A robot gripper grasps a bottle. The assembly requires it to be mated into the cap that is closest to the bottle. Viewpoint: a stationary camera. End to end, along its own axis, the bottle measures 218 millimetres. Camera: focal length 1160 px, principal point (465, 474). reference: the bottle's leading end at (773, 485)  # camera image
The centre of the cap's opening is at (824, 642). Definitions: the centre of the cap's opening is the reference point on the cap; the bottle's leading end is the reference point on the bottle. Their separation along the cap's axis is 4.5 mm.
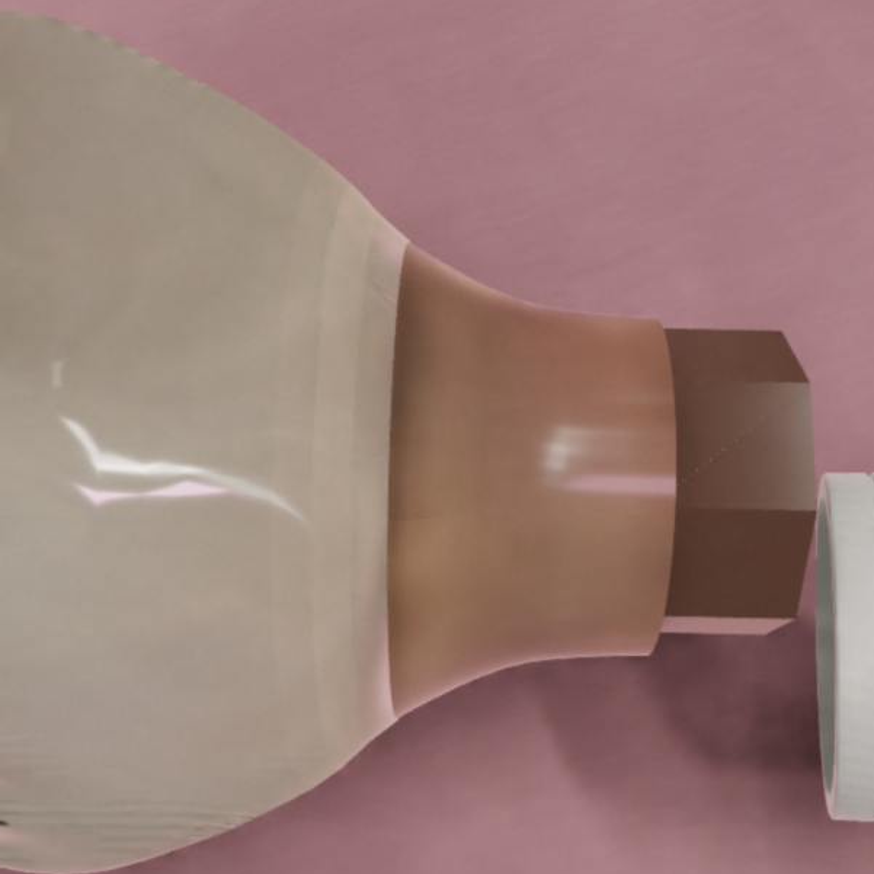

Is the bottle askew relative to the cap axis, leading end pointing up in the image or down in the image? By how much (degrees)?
1° down
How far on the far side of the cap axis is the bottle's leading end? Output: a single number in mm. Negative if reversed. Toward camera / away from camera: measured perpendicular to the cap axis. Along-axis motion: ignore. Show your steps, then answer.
Leading end at (773, 485), cap at (824, 642)
Gap along the axis ≈ 4.5 mm
Pushed straight in, it lands at (830, 484)
Its miss has a component of 8.2 px toward the camera
Scale that way ≈ 0.73 px/mm
Offset = 8.2 / 0.73 = 11.2 mm
So: -11.2
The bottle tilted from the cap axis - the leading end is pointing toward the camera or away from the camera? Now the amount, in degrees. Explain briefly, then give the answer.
Leading end at (773, 485)
50 mm back along its center line: (179, 470)
If it were straight, that would be at (225, 491)
The difference has a component of 60.7 px toward the camera
At about 5.18 px/mm, that's 60.7 / 5.18 = 11.7 mm
Its back end leans asin(11.7 / 50) = 14° that way, so its leading end points away from the camera
So: 14° away
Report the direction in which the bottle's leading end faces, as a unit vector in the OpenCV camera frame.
[1.00, 0.03, -0.01]
